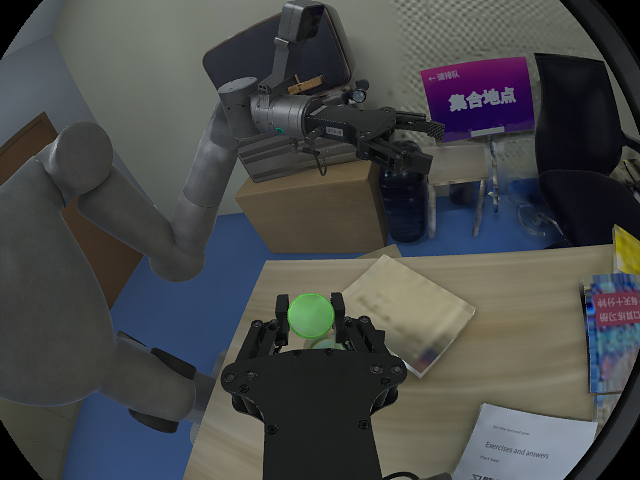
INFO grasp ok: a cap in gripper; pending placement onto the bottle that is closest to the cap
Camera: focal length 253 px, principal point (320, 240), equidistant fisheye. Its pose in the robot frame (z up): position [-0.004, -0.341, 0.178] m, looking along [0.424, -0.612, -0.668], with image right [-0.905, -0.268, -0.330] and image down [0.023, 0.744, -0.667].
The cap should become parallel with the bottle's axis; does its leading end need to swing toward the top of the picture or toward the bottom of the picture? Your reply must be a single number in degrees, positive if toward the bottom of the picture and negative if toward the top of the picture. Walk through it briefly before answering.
Leading end at (310, 318)
10 mm back along its center line: (310, 316)
If it were straight, that would be at (305, 311)
The difference has a component of 4.8 px toward the bottom of the picture
At about 1.34 px/mm, that's 4.8 / 1.34 = 3.6 mm
Its rear end leans asin(3.6 / 10) = 21° that way, so its leading end points toward the top of the picture
Final answer: 21
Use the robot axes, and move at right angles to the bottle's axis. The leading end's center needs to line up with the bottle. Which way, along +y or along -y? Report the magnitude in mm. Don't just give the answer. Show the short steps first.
Move right ≈ -0.2 mm, along [-0.96, -0.28, 0.00]
Move toward the bottom of the picture ≈ 14.6 mm, along [-0.28, 0.96, 0.00]
y: -0.2 × -0.28 + 14.6 × 0.96 = 14.1 mm
Final answer: 14.1 mm +y
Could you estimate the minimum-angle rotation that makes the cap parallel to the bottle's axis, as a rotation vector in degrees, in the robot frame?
[15, 26, 0]
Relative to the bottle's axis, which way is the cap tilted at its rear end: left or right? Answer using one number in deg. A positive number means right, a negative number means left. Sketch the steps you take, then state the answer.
Leading end at (310, 318)
10 mm back along its center line: (310, 316)
If it were straight, that would be at (305, 311)
The difference has a component of 4.9 px right
At about 1.45 px/mm, that's 4.9 / 1.45 = 3.4 mm
Its rear end leans asin(3.4 / 10) = 20° that way, so its leading end points left
Final answer: 20
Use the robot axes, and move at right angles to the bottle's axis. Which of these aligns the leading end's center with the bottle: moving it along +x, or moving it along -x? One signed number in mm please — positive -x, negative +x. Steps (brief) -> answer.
Move right ≈ -0.2 mm, along [-0.96, -0.28, 0.00]
Move toward the bottom of the picture ≈ 14.6 mm, along [-0.28, 0.96, 0.00]
x: -0.2 × -0.96 + 14.6 × -0.28 = -3.9 mm
Final answer: 3.9
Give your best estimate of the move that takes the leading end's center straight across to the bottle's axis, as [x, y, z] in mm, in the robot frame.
[-3.9, 14.1, 0.0]
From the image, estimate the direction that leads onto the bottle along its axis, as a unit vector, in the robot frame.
[0.00, 0.00, -1.00]
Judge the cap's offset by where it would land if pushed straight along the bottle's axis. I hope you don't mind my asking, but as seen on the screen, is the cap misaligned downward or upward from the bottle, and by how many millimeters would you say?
Upward, 14.6 mm
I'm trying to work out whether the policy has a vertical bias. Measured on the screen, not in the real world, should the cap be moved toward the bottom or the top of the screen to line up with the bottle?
Bottom
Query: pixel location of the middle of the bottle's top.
(318, 346)
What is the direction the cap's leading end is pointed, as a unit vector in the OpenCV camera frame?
[-0.03, 0.41, 0.91]
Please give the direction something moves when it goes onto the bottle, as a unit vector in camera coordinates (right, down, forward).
[0.33, 0.67, 0.67]
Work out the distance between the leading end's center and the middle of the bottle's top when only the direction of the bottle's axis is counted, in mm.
17.4
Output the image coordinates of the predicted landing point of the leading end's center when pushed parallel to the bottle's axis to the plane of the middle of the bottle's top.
(318, 328)
